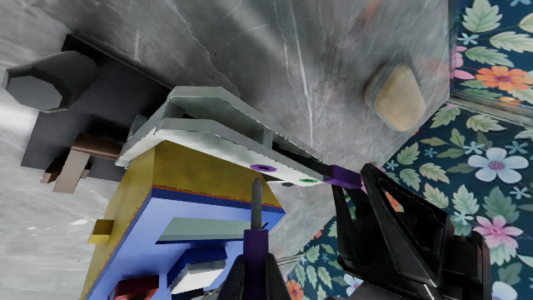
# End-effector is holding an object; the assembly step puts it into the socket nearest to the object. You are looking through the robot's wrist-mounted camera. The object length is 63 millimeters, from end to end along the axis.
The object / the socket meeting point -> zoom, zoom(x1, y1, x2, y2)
zoom(220, 150, 320, 250)
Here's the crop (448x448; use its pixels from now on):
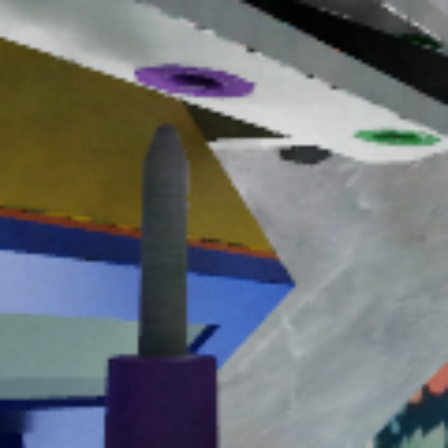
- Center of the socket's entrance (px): (194, 82)
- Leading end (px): (166, 125)
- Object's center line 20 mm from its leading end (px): (163, 284)
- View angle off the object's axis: 77.4°
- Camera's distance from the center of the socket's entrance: 10.9 cm
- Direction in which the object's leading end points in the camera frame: [-0.01, -0.93, 0.37]
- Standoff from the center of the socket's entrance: 0.72 cm
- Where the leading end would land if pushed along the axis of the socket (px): (172, 74)
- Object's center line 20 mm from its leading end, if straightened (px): (145, 283)

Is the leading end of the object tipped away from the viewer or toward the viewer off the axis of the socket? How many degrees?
2.0° away

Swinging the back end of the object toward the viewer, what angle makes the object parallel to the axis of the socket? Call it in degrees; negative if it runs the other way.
-2.0

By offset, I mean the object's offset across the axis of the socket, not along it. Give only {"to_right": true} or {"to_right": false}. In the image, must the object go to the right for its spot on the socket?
{"to_right": true}

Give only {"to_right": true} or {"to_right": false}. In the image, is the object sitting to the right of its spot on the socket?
{"to_right": false}

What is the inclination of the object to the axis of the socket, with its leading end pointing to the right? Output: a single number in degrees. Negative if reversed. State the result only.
-6.6

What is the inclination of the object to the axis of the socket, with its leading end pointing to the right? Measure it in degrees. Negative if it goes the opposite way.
-6.6
